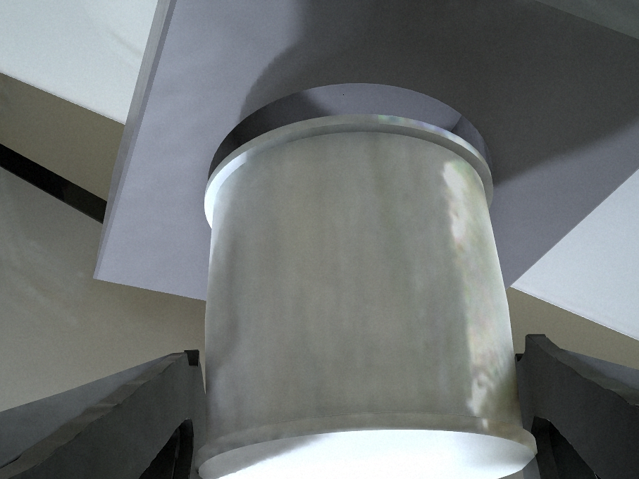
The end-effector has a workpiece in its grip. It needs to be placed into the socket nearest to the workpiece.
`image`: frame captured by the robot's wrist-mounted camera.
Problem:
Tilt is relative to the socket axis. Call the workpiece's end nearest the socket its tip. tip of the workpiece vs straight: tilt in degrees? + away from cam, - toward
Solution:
-9°
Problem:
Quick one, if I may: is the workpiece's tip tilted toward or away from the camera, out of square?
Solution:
Toward
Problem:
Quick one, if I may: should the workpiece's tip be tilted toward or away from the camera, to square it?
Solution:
Away
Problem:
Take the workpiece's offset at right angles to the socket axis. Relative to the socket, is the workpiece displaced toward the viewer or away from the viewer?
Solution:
Toward the viewer
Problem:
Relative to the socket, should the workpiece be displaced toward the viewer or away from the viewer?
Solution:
Away from the viewer
